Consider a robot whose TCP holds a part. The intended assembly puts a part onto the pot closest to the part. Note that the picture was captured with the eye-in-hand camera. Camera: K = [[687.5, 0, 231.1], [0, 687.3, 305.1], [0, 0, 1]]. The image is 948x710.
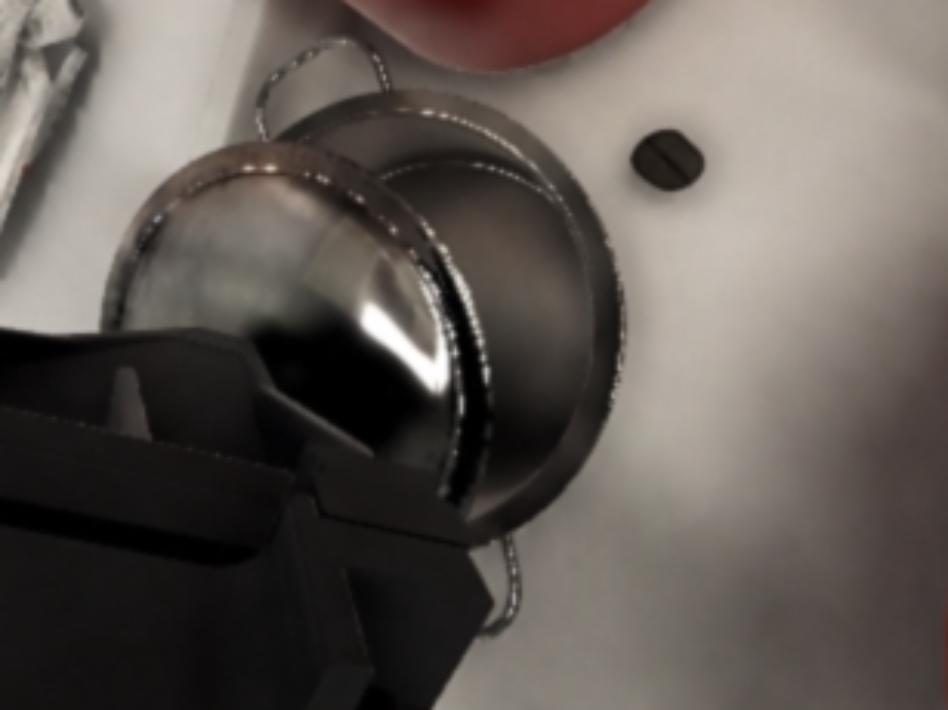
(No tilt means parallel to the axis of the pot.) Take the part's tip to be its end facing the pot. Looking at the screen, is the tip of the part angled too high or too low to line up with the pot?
Too high

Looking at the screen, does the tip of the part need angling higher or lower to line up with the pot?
Lower

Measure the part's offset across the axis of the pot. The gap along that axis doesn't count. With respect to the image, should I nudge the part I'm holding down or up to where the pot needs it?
up

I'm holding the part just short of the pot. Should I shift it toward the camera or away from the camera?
I should shift it toward the camera.

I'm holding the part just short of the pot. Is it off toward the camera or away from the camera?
It's off away from the camera.

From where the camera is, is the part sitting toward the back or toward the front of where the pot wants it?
back
